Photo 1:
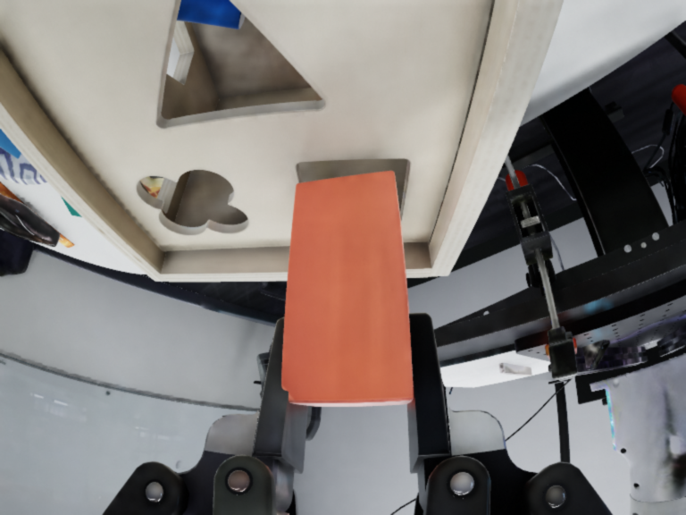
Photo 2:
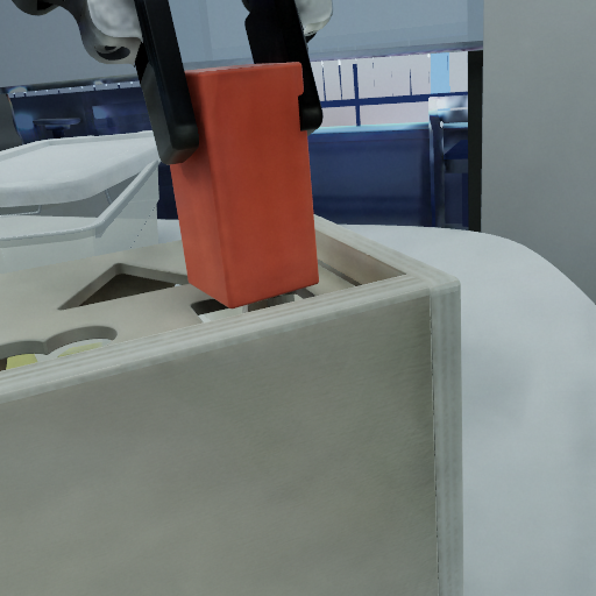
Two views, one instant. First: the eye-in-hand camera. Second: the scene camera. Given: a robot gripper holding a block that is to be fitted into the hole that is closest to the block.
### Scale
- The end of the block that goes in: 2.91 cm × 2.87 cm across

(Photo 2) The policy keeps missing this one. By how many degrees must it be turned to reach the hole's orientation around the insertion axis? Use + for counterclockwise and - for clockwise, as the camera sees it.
-9°

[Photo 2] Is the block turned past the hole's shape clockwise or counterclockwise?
counterclockwise

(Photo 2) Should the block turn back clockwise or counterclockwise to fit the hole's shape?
clockwise

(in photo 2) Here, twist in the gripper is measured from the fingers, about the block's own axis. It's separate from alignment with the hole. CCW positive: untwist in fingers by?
-7°

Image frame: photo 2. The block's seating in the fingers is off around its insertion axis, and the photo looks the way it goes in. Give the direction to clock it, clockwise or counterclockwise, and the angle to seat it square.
clockwise, 7°

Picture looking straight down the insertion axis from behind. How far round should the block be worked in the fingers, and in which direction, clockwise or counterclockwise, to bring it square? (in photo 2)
7° clockwise

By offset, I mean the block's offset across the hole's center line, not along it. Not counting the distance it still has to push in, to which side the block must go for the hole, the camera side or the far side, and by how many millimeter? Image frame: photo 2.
To the camera side, 4 mm.

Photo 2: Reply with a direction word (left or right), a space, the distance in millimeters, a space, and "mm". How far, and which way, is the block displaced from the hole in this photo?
left 2 mm
